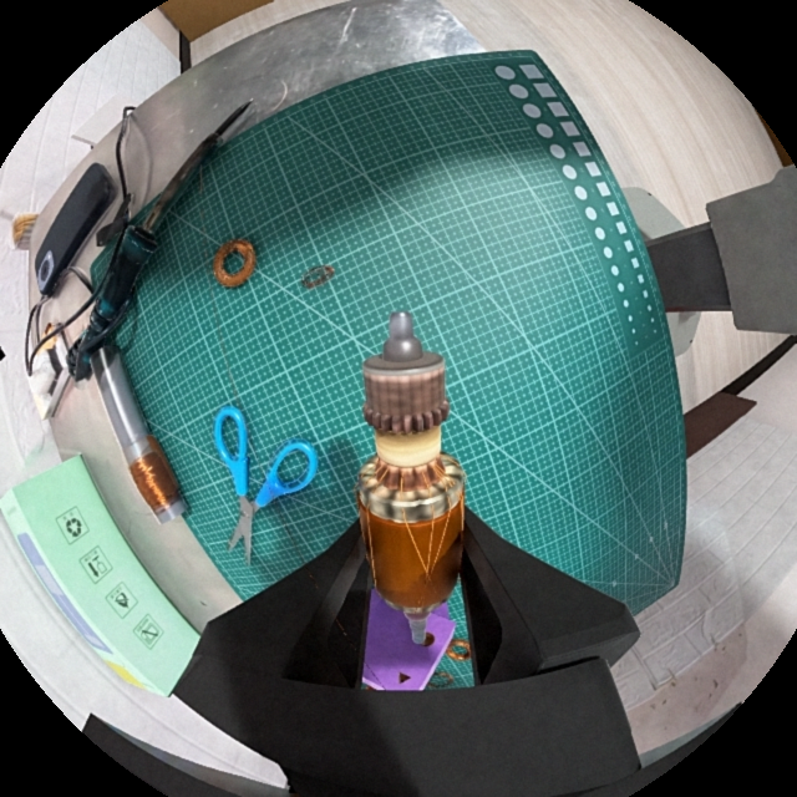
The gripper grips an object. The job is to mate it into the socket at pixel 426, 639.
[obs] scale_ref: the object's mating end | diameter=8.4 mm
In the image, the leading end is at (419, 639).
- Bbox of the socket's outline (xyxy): [419, 632, 434, 645]
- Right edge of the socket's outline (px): (434, 639)
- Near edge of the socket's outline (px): (426, 645)
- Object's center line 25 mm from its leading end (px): (417, 617)
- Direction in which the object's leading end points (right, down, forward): [0.06, 0.93, 0.36]
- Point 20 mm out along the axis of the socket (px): (427, 629)
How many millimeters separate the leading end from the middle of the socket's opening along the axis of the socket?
Hard to tell at this size: roughly 26 to 48 mm. A closer look would settle it.
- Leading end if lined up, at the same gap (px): (427, 620)
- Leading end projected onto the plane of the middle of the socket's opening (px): (419, 655)
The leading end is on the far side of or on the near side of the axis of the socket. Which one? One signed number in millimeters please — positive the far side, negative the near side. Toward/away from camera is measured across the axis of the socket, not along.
-11.1
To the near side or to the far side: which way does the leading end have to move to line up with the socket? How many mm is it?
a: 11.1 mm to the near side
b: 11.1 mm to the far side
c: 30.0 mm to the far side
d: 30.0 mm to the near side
b
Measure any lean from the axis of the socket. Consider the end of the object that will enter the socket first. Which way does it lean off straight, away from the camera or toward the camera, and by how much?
Toward the camera, 8°
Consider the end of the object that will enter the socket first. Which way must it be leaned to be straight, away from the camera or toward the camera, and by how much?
Away from the camera, 8°
